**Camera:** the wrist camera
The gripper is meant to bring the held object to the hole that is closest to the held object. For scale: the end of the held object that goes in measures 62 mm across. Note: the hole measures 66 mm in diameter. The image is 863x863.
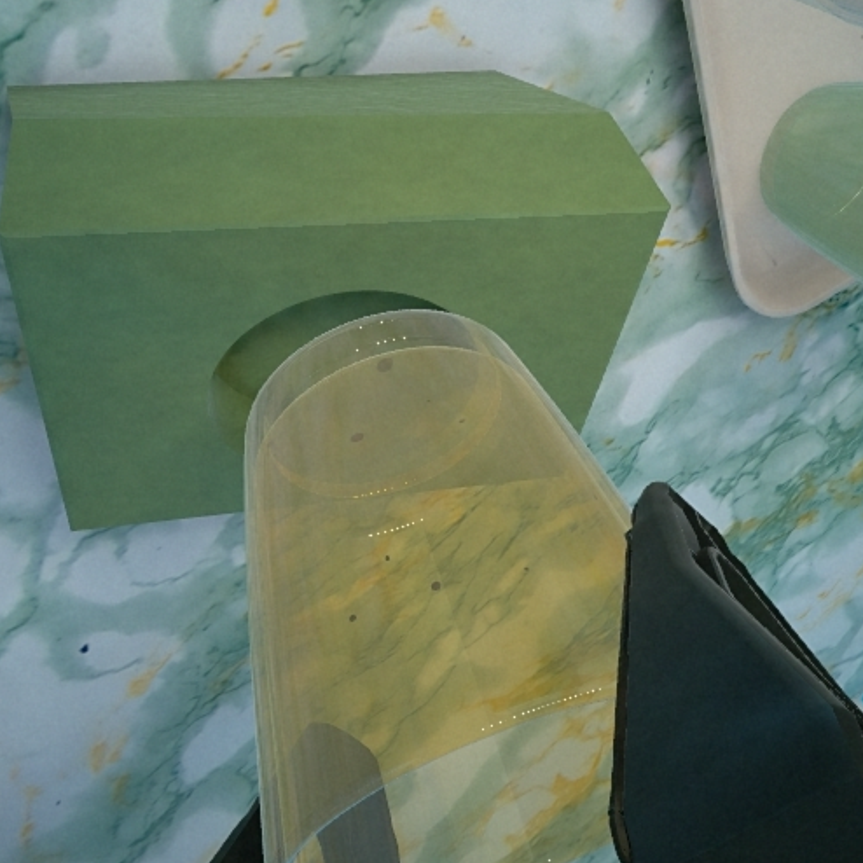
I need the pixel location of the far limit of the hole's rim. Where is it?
(366, 468)
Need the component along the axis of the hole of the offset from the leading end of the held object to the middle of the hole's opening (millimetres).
28
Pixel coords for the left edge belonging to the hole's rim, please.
(212, 424)
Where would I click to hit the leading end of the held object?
(382, 406)
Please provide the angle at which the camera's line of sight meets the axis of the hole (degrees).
50
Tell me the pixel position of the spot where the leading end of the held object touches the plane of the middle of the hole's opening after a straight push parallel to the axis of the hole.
(357, 309)
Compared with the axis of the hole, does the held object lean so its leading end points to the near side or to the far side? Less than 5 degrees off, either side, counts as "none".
none
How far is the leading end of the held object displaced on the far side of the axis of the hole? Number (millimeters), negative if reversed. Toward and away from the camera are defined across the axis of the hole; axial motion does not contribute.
-27
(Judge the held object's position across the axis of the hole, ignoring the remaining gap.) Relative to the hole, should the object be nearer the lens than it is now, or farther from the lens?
Farther
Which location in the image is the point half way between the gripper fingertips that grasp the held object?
(491, 638)
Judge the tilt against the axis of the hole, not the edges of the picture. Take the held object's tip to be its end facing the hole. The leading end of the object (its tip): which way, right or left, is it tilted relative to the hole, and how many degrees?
Left, 4°
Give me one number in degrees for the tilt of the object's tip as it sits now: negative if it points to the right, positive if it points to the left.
+4°
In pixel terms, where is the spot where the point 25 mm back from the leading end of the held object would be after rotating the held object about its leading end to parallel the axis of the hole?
(408, 511)
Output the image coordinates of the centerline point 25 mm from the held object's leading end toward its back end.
(419, 508)
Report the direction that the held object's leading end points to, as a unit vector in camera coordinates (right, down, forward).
[-0.29, -0.68, 0.67]
